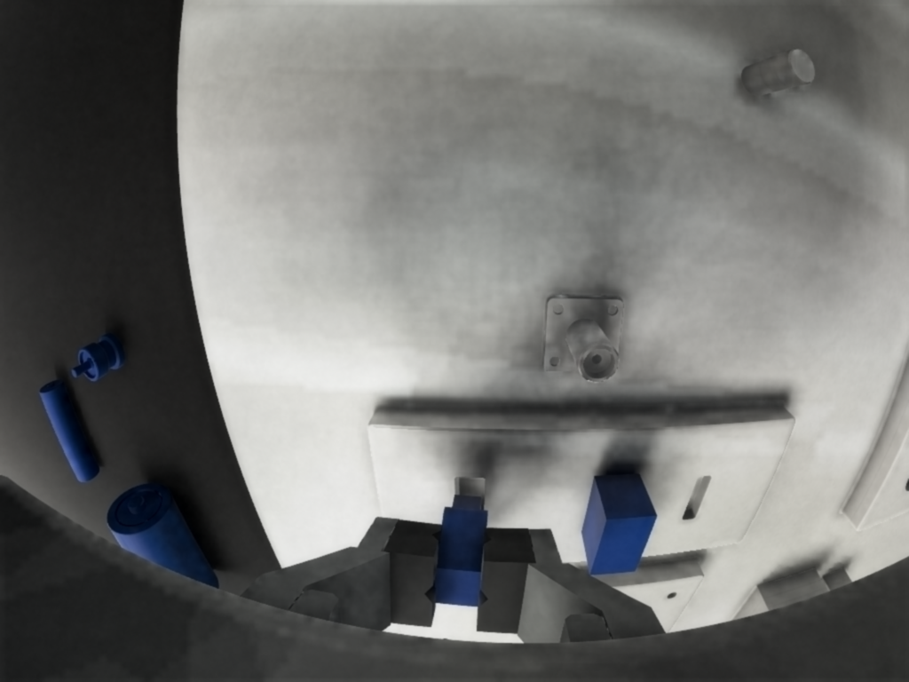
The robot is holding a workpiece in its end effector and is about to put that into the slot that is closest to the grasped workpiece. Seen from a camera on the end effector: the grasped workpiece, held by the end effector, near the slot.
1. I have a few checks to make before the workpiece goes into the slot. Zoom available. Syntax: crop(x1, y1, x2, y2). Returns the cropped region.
crop(360, 410, 570, 620)
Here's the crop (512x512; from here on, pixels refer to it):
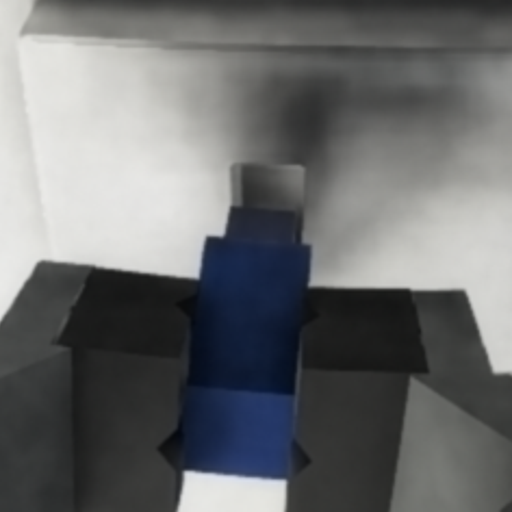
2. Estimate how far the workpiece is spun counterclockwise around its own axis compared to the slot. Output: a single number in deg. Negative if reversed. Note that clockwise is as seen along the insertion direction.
-3.8
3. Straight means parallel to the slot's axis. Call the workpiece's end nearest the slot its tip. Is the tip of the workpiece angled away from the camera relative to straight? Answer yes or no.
yes
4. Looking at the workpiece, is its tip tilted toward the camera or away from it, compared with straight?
away
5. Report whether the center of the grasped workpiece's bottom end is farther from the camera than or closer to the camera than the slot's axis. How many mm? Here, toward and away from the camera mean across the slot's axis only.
Farther, 2.5 mm
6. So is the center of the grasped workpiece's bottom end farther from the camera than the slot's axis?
Yes
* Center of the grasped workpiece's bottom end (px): (256, 285)
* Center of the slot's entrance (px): (267, 232)
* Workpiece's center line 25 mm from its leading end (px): (237, 433)
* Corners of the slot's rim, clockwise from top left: (230, 163), (304, 165), (301, 293), (234, 291)
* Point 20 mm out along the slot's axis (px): (254, 377)
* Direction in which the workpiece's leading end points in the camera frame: [0.08, -0.09, 0.99]
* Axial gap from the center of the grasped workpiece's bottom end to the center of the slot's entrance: 5.6 mm
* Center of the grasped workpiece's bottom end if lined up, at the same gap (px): (264, 269)
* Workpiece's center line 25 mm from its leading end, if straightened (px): (235, 484)
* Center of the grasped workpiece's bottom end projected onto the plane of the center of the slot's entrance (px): (260, 248)
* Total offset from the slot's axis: 2.6 mm
